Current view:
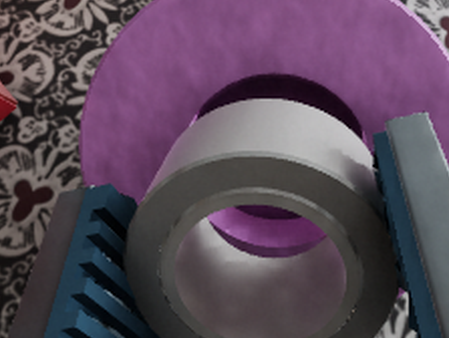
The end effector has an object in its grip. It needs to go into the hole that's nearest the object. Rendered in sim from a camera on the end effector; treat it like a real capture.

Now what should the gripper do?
Swing the object's tail end 5° to the near side, pivoting on its leading end. Move the object 0.19 cm to the far side. Then slide it straight in.
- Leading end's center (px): [270, 201]
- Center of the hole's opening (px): [275, 163]
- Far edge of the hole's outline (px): [265, 246]
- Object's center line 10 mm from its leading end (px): [265, 238]
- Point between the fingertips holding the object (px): [256, 201]
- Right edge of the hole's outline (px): [368, 174]
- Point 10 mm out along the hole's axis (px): [272, 185]
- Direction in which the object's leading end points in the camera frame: [0.06, -0.30, 0.95]
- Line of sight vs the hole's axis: 25°
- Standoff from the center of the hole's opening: 1.94 cm
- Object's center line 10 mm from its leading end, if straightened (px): [267, 232]
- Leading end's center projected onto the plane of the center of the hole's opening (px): [275, 155]
